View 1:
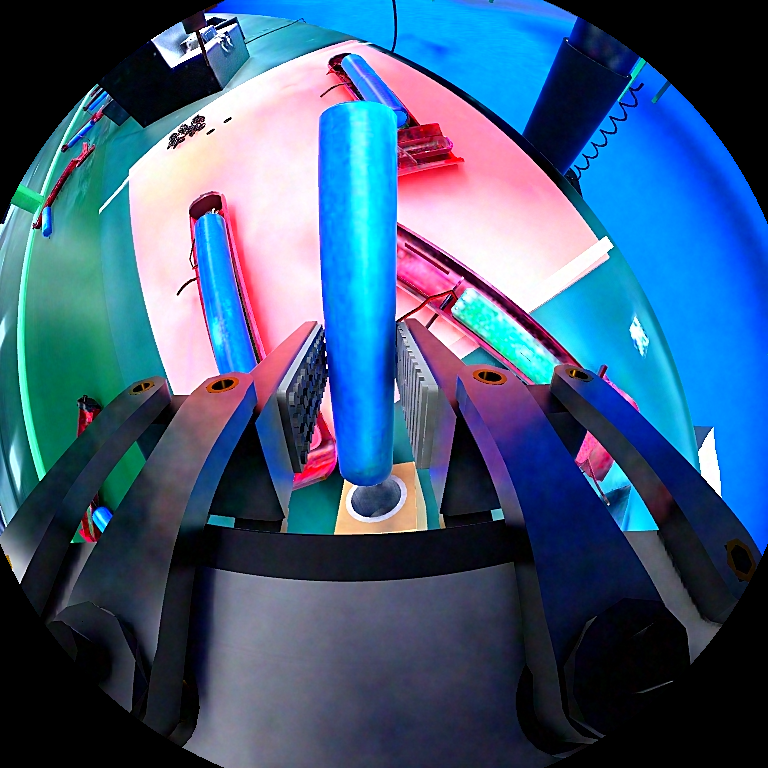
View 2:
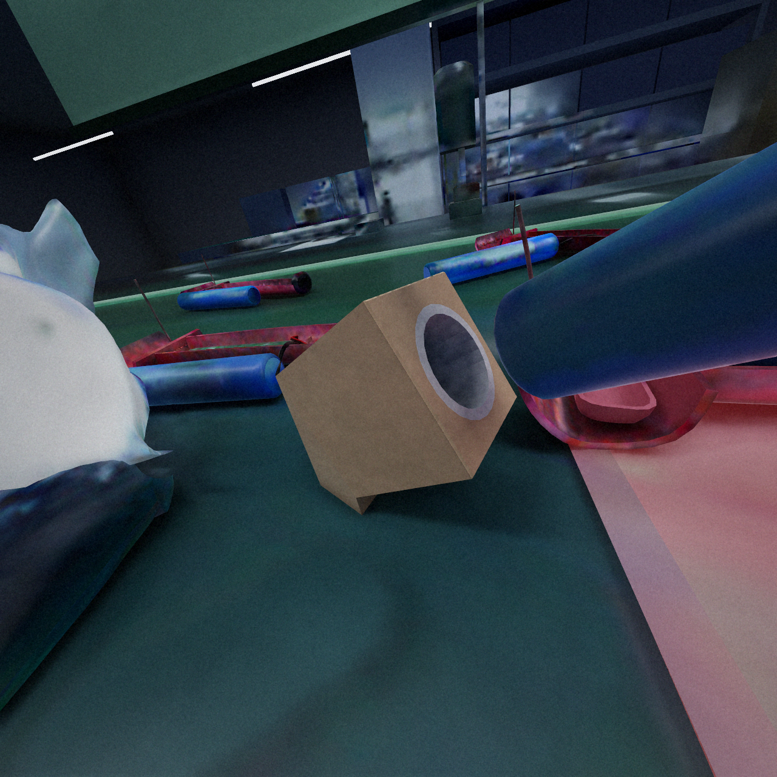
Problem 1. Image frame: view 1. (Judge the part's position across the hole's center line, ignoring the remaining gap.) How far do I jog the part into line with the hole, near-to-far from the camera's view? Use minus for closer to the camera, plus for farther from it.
-3.8 mm
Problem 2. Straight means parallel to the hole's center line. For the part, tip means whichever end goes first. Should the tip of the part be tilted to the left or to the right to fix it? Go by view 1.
The tip should be tilted to the right.
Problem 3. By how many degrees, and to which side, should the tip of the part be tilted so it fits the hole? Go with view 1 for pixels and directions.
13° to the right
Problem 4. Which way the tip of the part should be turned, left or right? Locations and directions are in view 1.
It should be turned to the right.
